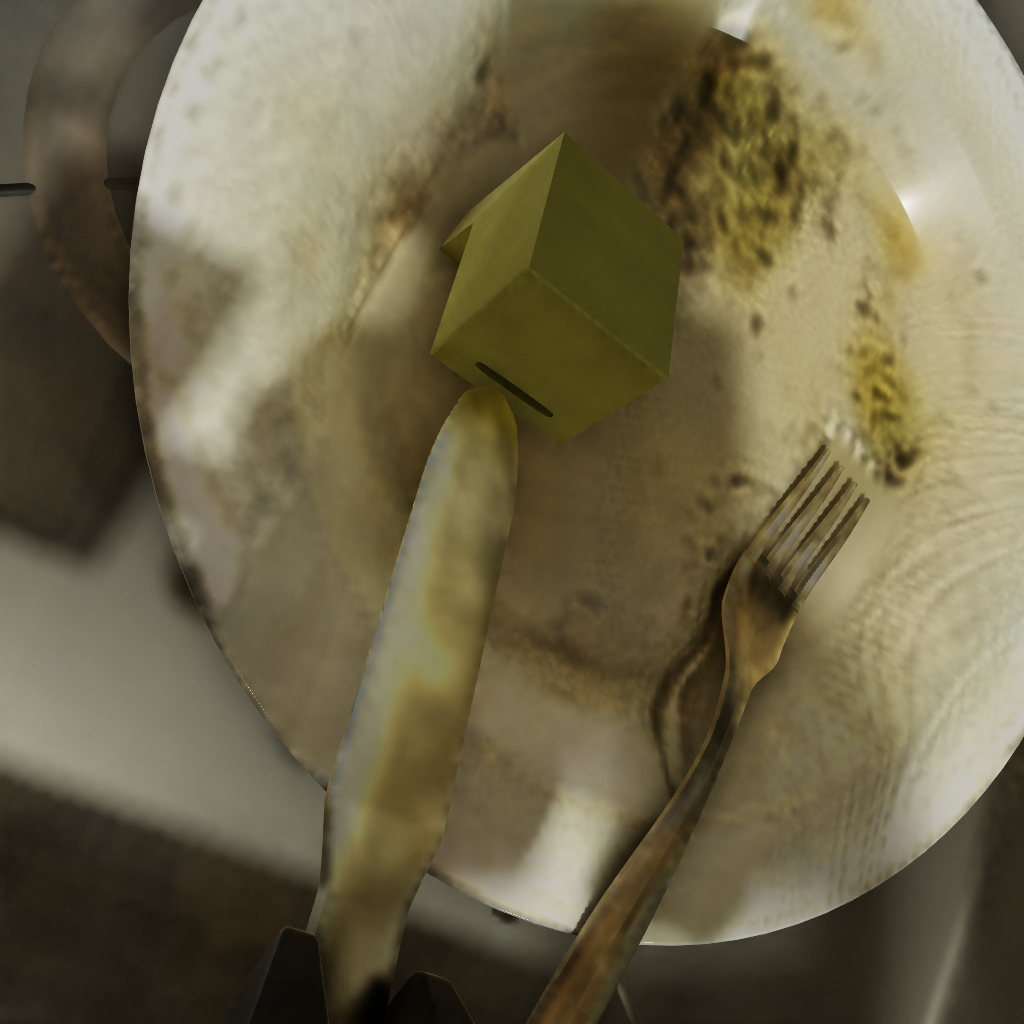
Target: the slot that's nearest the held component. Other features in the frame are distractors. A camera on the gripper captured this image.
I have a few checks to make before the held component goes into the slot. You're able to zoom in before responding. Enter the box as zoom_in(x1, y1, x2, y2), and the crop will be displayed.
zoom_in(270, 250, 730, 710)
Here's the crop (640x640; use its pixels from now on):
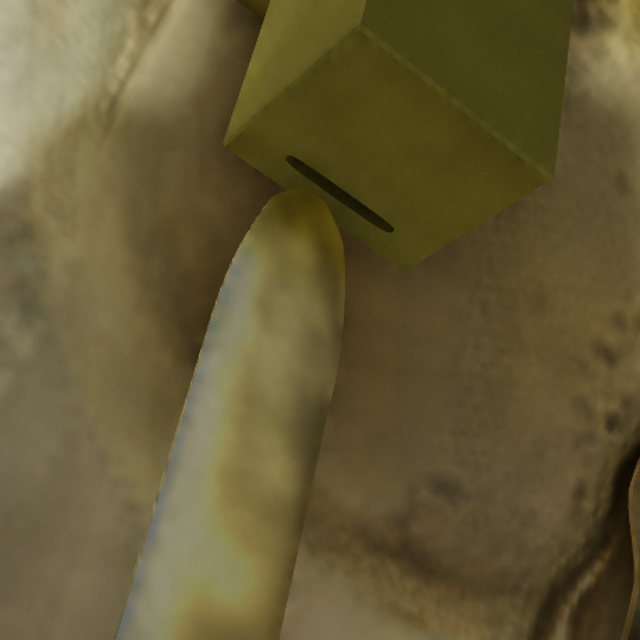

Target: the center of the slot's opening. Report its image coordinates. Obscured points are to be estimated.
[340, 195]

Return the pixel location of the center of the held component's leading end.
[314, 196]

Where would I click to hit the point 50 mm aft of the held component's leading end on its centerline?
[223, 531]

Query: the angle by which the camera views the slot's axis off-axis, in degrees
47°

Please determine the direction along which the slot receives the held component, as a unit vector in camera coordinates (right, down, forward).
[0.18, -0.80, 0.58]

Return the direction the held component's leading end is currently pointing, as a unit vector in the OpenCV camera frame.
[0.18, -0.78, 0.59]

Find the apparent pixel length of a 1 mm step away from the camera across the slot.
5.0

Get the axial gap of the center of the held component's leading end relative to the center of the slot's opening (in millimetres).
7.0 mm

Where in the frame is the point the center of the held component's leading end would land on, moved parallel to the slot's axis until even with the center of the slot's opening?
[324, 158]

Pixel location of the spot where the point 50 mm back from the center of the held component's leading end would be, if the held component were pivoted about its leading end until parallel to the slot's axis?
[225, 536]

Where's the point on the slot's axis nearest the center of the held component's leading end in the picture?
[331, 233]

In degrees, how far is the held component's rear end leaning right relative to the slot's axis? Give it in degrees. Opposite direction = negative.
0

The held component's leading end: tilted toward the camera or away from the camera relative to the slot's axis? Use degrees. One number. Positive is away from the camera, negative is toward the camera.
1

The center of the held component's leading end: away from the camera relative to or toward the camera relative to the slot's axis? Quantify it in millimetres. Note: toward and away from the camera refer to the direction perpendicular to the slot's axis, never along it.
toward, 6.1 mm

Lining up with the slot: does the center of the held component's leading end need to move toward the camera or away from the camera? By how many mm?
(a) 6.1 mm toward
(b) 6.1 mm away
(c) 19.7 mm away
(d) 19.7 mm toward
b

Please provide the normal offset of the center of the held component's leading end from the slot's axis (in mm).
7.0 mm
